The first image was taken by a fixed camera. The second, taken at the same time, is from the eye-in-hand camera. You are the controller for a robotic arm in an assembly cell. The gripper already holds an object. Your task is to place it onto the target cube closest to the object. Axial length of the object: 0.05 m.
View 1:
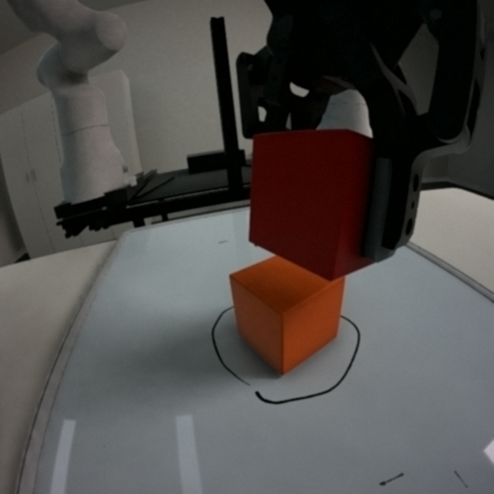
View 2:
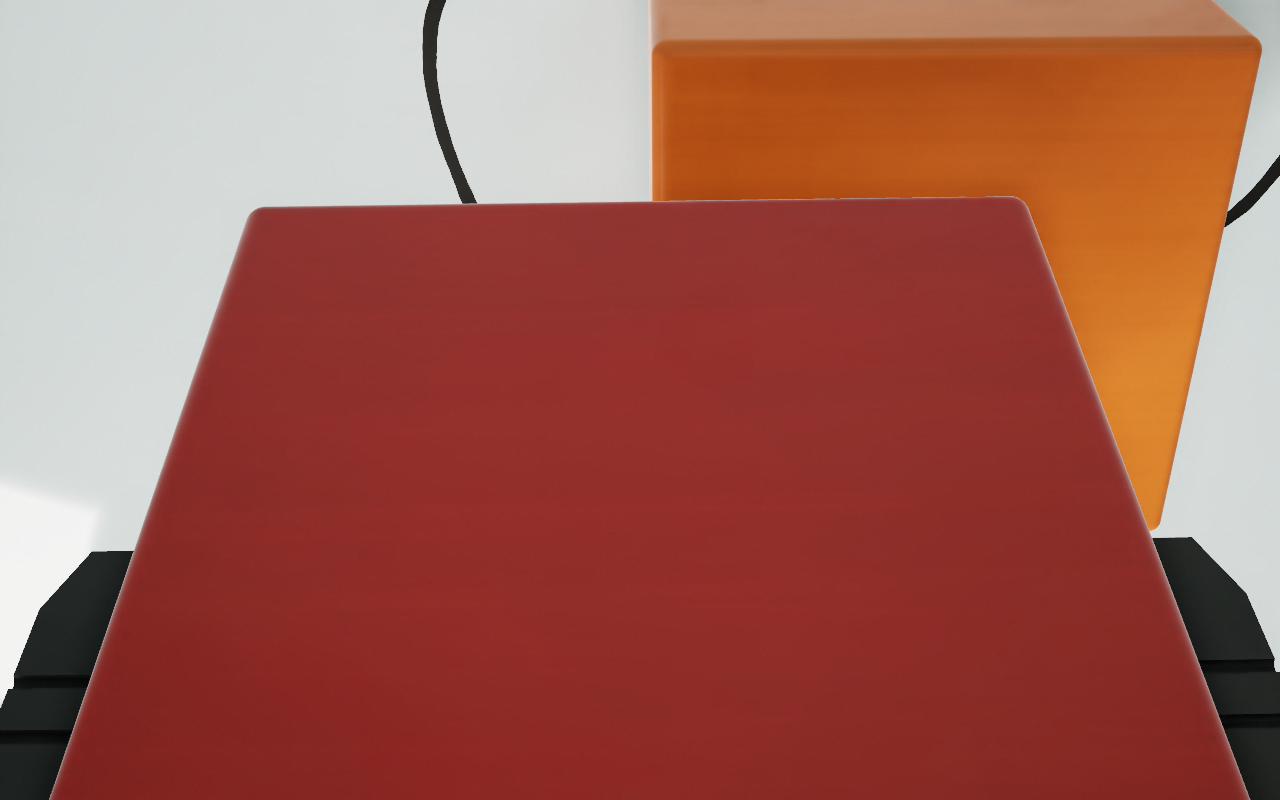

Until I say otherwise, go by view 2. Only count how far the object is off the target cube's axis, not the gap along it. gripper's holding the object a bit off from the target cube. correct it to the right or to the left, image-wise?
to the right
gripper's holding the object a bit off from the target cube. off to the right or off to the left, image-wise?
to the left
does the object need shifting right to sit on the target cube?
yes
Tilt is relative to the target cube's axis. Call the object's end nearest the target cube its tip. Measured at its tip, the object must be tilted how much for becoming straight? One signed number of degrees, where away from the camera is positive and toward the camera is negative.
+10.1°
